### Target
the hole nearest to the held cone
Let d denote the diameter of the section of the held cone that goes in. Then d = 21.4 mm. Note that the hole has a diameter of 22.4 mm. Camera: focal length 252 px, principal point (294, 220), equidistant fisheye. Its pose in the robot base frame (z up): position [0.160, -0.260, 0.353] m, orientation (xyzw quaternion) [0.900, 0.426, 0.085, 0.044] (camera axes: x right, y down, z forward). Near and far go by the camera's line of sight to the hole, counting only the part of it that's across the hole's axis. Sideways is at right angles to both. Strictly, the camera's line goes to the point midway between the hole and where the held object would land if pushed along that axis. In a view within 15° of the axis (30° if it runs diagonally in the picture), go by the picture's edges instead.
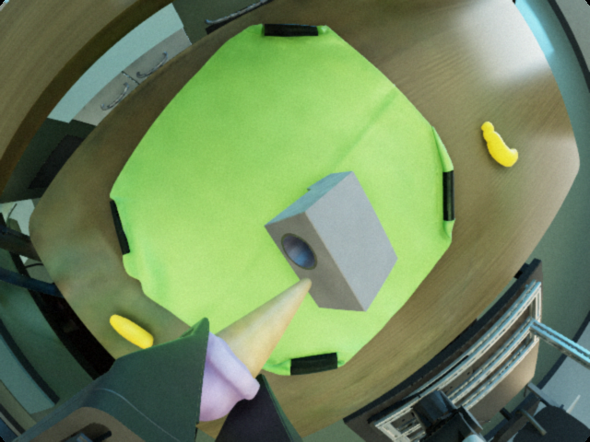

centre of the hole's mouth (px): (298, 252)
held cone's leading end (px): (309, 279)
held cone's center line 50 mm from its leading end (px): (242, 347)
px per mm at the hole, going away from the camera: 0.9
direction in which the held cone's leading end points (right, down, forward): [0.65, -0.57, 0.51]
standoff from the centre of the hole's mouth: 9 mm
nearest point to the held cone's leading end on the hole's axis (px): (288, 262)
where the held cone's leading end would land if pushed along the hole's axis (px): (319, 268)
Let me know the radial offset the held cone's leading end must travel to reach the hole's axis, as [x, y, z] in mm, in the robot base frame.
[-13.1, -3.2, -6.6]
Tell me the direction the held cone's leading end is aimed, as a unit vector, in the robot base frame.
[0.07, 0.86, -0.51]
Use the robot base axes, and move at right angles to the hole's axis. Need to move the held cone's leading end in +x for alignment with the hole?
no
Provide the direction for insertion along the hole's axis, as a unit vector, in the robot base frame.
[0.10, 0.80, -0.59]
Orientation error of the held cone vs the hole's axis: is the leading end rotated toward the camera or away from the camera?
toward
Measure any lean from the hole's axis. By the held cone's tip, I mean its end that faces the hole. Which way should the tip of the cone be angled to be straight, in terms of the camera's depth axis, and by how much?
Away from the camera, 6°
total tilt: 6°
